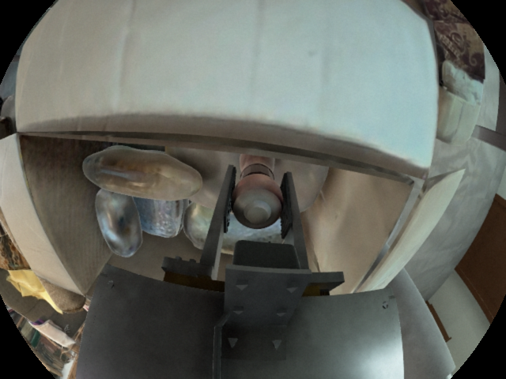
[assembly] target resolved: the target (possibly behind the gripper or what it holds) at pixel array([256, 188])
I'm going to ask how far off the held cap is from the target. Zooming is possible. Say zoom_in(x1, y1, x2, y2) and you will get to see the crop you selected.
zoom_in(200, 130, 300, 230)
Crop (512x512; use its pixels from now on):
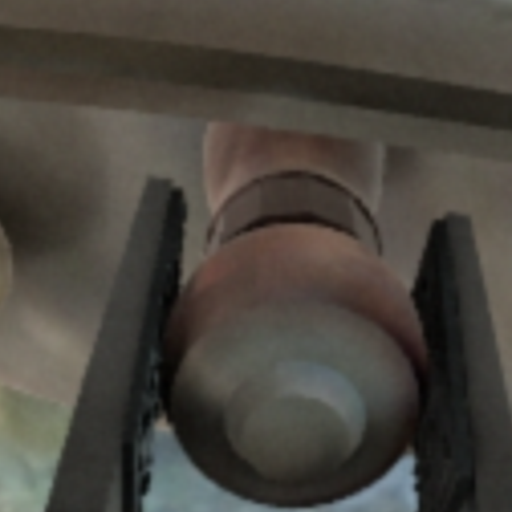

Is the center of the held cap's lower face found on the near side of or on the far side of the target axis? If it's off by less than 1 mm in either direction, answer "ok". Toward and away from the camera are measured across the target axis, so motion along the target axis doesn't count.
Near side

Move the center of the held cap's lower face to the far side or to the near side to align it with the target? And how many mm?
5.2 mm to the far side

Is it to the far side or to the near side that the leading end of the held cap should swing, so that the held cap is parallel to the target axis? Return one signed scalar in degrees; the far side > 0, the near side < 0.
1

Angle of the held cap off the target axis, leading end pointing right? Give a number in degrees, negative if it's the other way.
-1

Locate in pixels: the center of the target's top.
x=292, y=298

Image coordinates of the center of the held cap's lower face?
x=293, y=333

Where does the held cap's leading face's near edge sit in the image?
x=294, y=221

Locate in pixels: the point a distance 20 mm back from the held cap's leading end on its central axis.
x=294, y=399

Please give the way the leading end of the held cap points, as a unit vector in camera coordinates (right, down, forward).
[0.01, -0.46, 0.89]

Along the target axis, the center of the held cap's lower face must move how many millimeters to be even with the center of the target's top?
23.8 mm

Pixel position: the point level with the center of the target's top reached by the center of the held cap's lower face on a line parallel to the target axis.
x=293, y=272

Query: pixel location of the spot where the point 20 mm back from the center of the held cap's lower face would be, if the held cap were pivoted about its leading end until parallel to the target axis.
x=293, y=397
